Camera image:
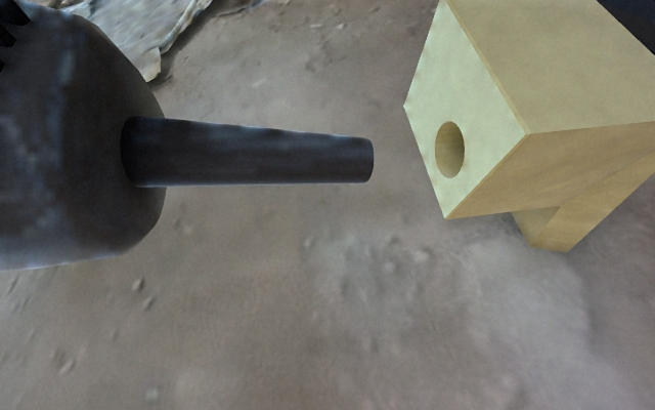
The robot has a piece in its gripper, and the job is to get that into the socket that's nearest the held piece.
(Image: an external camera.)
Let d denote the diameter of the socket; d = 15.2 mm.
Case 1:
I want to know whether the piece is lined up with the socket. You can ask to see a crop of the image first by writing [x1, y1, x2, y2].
[140, 0, 470, 330]
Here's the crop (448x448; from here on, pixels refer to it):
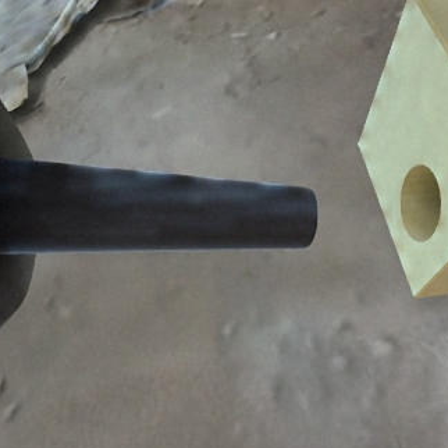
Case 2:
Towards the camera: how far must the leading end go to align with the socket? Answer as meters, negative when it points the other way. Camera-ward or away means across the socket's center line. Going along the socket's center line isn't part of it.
-0.0005
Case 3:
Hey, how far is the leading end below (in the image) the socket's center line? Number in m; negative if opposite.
0.0006
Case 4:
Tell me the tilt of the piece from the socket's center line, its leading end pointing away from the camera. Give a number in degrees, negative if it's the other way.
5
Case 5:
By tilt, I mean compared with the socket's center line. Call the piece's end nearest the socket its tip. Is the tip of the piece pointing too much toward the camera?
No
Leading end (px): [309, 218]
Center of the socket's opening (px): [418, 204]
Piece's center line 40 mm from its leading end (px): [89, 209]
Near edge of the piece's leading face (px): [319, 218]
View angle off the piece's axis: 71 deg
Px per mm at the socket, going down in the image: 5.1
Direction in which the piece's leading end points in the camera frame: [0.98, 0.01, 0.18]
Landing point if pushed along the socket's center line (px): [420, 206]
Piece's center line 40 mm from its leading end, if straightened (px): [97, 240]
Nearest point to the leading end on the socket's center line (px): [308, 215]
